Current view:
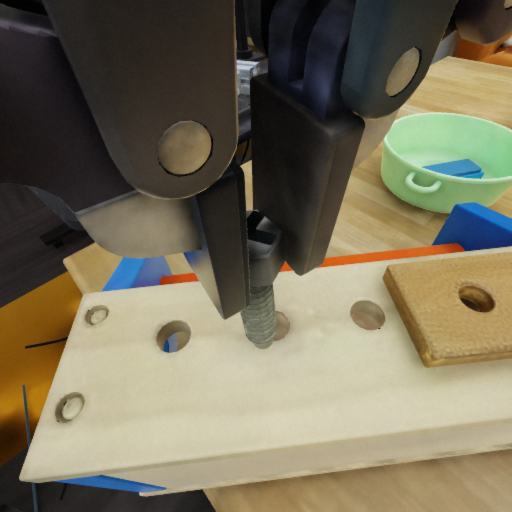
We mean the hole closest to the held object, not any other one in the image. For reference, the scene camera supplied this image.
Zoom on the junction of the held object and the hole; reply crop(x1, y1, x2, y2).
crop(170, 270, 340, 440)
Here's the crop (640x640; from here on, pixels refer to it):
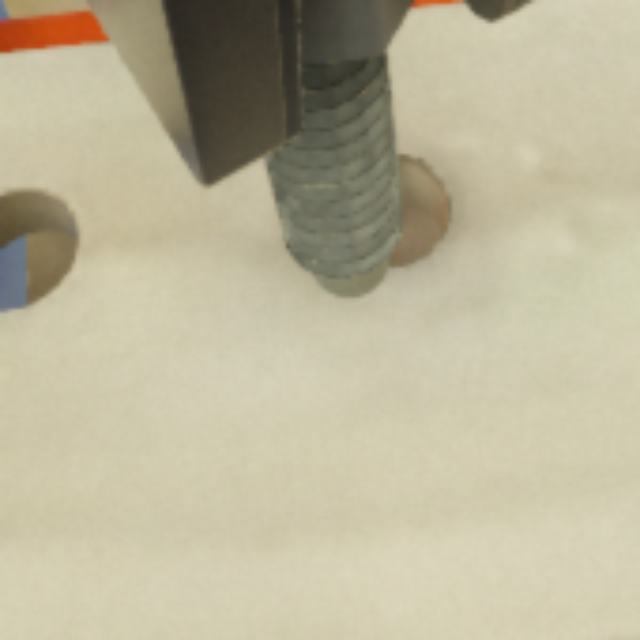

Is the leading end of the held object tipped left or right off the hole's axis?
right

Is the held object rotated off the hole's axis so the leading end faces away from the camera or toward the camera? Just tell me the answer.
toward

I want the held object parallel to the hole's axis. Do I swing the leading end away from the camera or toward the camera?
away

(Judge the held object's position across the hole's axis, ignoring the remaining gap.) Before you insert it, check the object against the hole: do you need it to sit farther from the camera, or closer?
Farther

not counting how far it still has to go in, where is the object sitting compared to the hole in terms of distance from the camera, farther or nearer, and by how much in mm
nearer, 11.8 mm

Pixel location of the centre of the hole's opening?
(383, 205)

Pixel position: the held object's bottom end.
(350, 265)

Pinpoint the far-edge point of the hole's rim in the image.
(380, 149)

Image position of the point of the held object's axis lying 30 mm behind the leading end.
(316, 69)

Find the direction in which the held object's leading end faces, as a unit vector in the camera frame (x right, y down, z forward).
[0.10, 0.70, 0.71]

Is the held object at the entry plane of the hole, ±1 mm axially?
no

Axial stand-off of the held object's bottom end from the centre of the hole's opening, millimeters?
10.8 mm

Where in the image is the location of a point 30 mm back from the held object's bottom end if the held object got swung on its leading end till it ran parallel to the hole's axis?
(337, 88)

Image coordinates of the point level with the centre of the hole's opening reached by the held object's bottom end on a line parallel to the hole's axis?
(353, 311)
